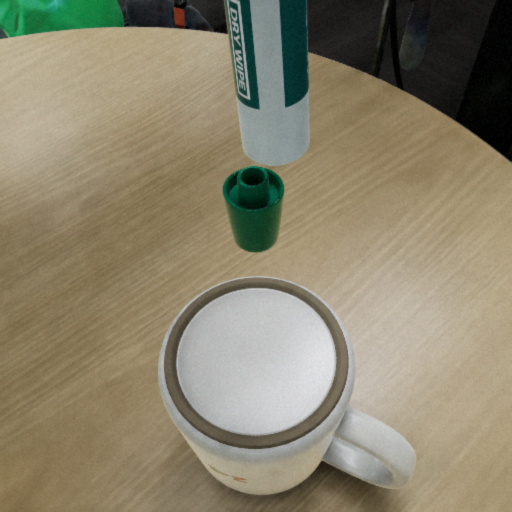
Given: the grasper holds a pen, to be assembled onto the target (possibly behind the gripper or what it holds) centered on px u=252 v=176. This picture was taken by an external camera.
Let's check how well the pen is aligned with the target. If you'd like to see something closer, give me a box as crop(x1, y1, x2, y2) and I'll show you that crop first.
crop(170, 50, 370, 250)
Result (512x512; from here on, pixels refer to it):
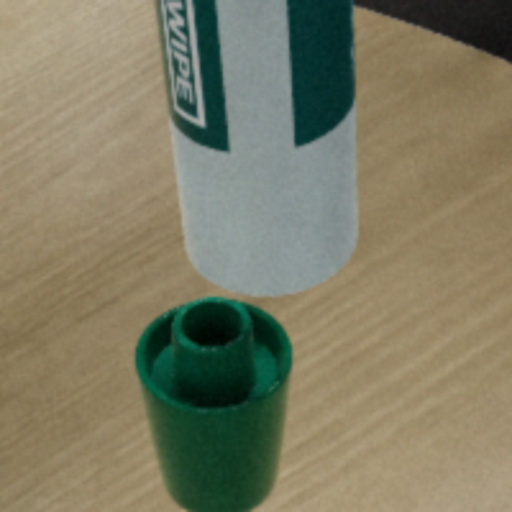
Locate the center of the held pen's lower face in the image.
(271, 239)
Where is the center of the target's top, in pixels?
(211, 323)
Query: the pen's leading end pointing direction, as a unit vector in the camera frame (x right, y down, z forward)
[0.09, 0.60, 0.79]
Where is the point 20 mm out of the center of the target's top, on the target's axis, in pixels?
(203, 187)
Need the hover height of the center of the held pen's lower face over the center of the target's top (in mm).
14 mm
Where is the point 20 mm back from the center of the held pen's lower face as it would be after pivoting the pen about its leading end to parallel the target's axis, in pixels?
(270, 78)
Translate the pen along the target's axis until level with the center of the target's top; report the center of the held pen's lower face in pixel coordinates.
(271, 334)
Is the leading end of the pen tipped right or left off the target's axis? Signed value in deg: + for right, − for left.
3.0
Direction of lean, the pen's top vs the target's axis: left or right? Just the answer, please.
left
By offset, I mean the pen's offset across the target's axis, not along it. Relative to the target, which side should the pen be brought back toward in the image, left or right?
Left
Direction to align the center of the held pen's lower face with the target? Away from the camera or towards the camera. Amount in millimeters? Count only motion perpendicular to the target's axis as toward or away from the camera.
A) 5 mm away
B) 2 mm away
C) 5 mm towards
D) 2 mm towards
B
